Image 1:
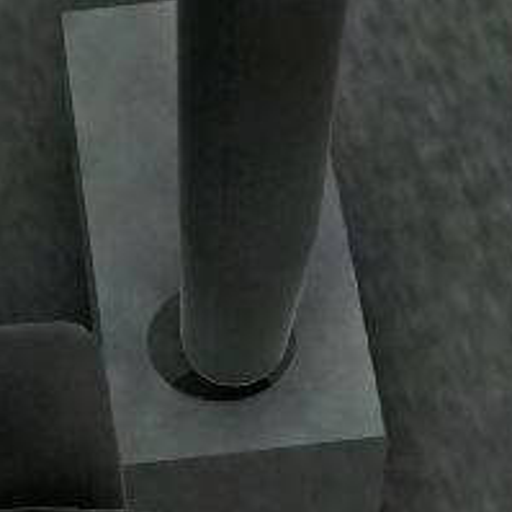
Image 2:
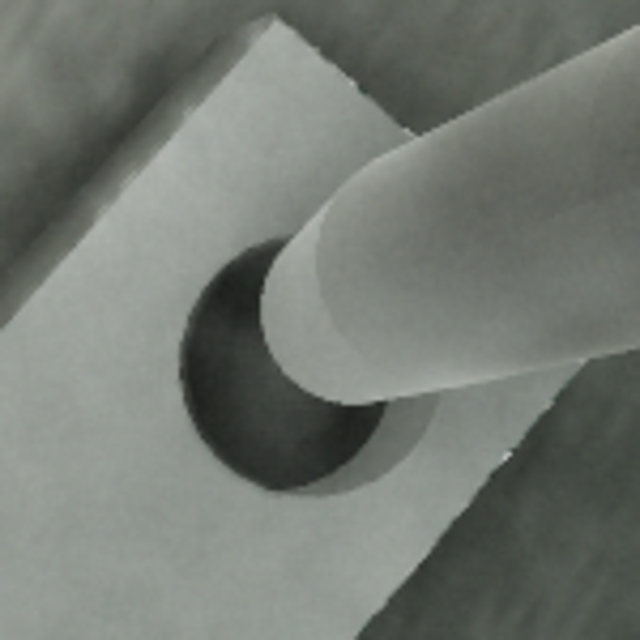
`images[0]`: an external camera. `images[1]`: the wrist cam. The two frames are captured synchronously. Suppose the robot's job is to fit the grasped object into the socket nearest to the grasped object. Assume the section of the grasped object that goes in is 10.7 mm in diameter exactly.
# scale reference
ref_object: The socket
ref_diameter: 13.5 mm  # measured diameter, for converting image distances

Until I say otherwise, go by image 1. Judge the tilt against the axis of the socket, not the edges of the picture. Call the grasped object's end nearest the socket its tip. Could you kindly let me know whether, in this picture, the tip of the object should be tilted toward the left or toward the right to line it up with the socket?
The tip should be tilted toward the right.
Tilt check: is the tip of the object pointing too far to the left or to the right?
left
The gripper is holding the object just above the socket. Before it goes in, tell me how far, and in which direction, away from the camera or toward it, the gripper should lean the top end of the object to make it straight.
6 degrees, away from the camera
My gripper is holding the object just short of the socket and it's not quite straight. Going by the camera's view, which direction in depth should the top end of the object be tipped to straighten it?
Away from the camera
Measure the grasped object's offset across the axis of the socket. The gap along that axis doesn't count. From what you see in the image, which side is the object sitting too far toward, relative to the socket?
The right
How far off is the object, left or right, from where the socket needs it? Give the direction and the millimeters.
1 mm right
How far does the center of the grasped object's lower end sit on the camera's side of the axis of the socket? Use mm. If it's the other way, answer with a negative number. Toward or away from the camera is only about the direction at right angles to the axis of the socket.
2
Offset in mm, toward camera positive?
2 mm
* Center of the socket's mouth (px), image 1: [221, 340]
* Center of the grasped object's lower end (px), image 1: [232, 347]
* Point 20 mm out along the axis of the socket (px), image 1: [222, 204]
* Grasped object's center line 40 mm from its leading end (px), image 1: [263, 91]
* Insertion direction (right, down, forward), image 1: [0.05, 0.50, 0.86]
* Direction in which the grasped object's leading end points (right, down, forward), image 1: [0.01, 0.41, 0.91]
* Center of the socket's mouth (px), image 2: [312, 364]
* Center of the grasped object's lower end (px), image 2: [345, 315]
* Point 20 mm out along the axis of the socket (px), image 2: [384, 363]
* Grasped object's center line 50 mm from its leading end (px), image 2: [611, 173]
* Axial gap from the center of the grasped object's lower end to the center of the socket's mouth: 3 mm
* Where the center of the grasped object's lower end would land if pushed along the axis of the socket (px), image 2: [336, 315]
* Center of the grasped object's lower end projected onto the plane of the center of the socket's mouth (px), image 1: [232, 363]
